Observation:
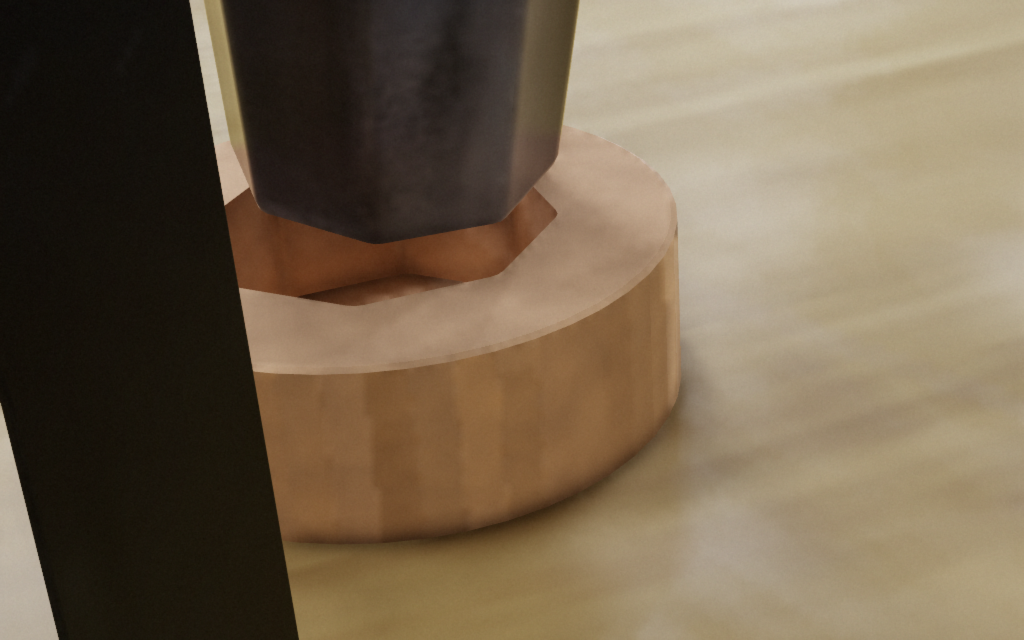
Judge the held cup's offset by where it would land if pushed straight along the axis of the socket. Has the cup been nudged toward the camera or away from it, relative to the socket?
Away from it

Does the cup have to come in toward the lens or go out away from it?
in

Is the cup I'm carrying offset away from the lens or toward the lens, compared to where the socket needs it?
It's offset away from the lens.

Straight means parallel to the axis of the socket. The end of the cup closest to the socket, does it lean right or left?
It leans left.

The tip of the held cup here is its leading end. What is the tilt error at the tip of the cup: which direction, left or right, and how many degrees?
Left, 3°

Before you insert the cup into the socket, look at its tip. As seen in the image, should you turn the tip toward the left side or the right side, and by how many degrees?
The right side, 3 degrees

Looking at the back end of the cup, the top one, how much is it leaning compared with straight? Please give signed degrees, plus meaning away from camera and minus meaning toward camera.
-9°

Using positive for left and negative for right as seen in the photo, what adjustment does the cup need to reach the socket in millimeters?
+4.1 mm
